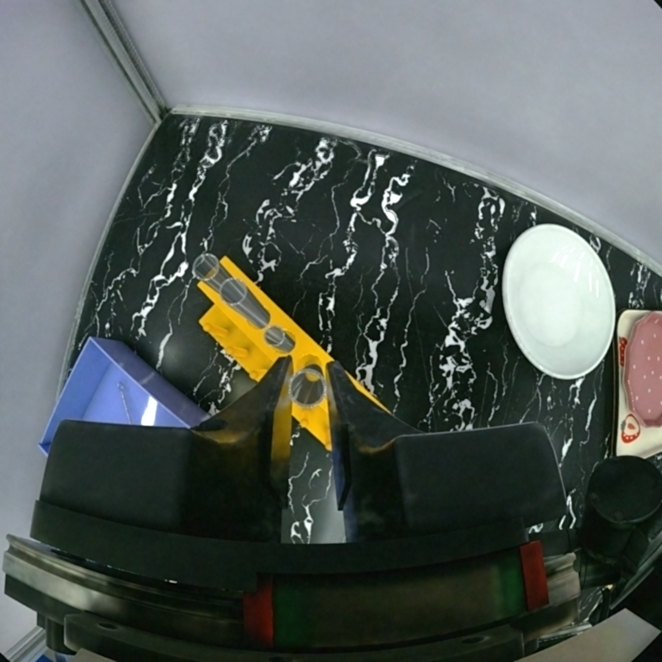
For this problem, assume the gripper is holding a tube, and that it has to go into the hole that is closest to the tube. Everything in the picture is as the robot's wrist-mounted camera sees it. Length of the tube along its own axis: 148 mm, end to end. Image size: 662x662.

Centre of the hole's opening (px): (309, 366)
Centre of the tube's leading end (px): (313, 372)
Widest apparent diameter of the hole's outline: 25 px
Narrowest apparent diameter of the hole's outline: 24 px
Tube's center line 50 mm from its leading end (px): (312, 375)
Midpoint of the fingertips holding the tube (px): (308, 356)
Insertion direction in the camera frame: [-0.04, 0.10, 0.99]
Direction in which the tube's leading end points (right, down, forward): [-0.03, 0.08, 1.00]
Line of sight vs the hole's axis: 1.6 degrees
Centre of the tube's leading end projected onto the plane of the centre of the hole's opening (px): (314, 372)
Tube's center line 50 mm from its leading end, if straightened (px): (312, 374)

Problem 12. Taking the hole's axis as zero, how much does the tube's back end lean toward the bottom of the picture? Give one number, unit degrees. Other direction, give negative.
1.1

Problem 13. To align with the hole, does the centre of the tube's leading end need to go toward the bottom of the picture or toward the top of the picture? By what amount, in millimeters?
Up, 5 mm

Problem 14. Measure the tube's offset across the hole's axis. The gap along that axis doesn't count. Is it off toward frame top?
No

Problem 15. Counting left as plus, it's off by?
-4 mm

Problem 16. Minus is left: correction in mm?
-4 mm
